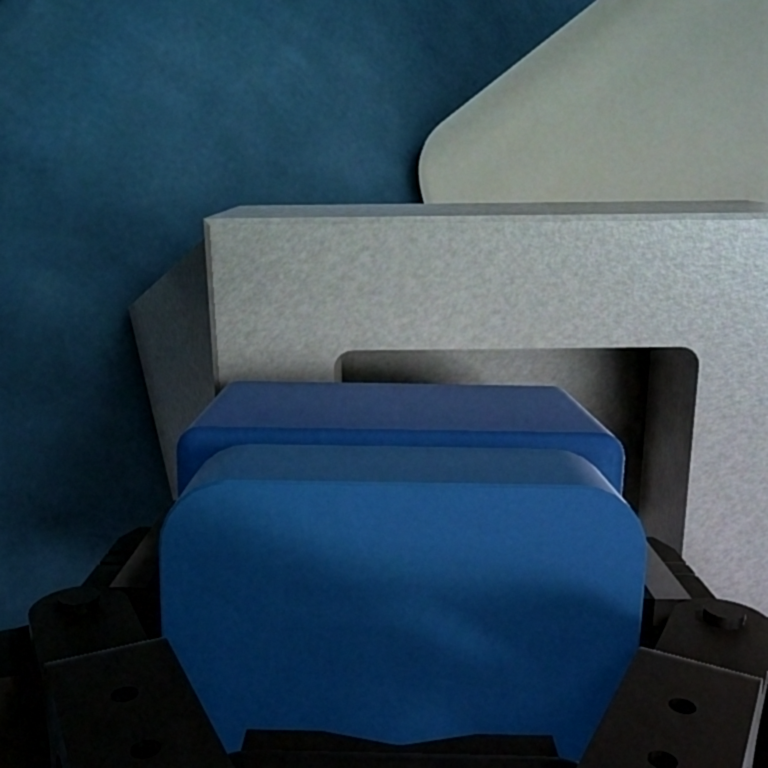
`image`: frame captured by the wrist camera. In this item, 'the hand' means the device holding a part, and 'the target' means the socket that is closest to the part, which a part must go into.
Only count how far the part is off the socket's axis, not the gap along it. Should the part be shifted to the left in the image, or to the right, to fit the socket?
It should be shifted to the right.

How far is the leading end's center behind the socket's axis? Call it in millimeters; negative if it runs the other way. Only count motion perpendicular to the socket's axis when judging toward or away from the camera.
0.1

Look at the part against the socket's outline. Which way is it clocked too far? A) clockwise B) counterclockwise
A

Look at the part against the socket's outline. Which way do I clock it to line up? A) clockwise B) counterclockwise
B

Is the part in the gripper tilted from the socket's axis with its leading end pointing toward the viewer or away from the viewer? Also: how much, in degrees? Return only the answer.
4 deg away

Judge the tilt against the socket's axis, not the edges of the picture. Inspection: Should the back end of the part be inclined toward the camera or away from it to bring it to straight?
The back end should be inclined 4° away from the camera.

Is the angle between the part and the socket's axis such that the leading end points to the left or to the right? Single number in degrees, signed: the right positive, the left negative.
-1
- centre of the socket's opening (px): (511, 518)
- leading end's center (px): (392, 548)
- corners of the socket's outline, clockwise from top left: (333, 350), (700, 346), (671, 669), (341, 672)
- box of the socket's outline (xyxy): [333, 346, 700, 672]
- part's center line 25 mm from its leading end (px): (395, 606)
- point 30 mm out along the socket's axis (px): (539, 595)
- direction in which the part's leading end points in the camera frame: [-0.01, -0.19, 0.98]
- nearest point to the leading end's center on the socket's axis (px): (514, 525)
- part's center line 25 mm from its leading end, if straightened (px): (394, 616)
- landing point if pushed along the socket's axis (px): (392, 540)
